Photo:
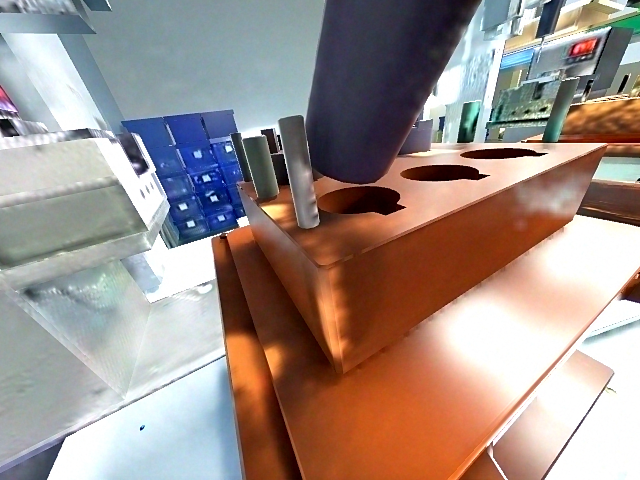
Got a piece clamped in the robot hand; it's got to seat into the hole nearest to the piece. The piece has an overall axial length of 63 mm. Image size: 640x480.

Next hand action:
Swing the piece's tail end 23.1° left and 20.4° away from the camera, pivoting on its leading end. Shift the piece 4.8 mm right and 3.0 mm towards the camera. Then slide it straight in.
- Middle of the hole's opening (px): (360, 199)
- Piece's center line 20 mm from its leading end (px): (367, 89)
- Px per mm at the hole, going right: 3.0
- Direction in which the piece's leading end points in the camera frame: [-0.23, 0.62, 0.75]
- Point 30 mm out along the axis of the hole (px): (355, 95)
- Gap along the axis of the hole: 13.2 mm
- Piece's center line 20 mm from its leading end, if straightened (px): (337, 85)
